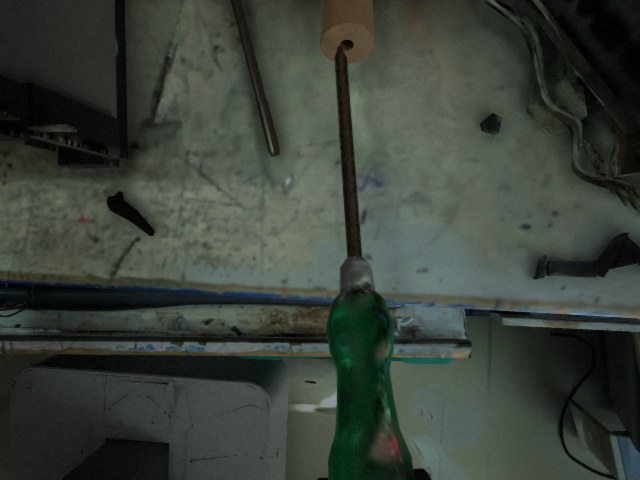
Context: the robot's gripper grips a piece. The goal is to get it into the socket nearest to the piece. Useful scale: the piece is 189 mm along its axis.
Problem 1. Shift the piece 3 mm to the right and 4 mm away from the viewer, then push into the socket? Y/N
No. Tilt the piece's back end 3° to the left, pivoting on its leading end. Then make that move, and slide it straight in.
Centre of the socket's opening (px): [346, 45]
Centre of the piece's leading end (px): [339, 47]
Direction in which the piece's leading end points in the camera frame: [-0.04, -0.93, 0.38]
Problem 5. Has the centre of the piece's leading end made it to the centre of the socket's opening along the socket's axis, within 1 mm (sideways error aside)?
No
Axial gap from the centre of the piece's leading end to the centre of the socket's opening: 5 mm
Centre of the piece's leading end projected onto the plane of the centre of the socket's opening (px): [339, 37]
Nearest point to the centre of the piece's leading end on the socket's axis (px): [346, 54]
